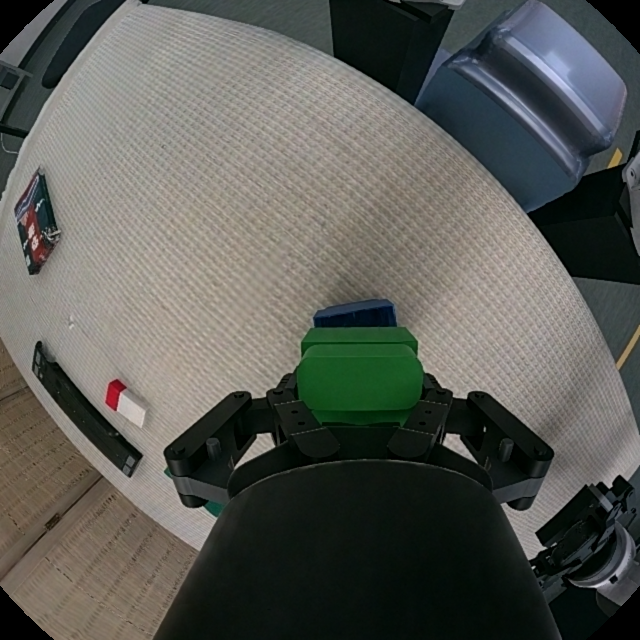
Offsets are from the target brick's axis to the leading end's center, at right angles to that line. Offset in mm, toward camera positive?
-6 mm

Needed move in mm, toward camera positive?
6 mm

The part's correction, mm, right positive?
3 mm

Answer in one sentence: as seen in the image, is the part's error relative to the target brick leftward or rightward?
Its error is leftward.

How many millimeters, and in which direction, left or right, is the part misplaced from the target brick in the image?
3 mm, left

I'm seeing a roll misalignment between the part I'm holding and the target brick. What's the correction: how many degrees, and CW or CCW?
9° CCW

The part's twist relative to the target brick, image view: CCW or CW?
CW

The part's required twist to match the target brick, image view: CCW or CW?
CCW
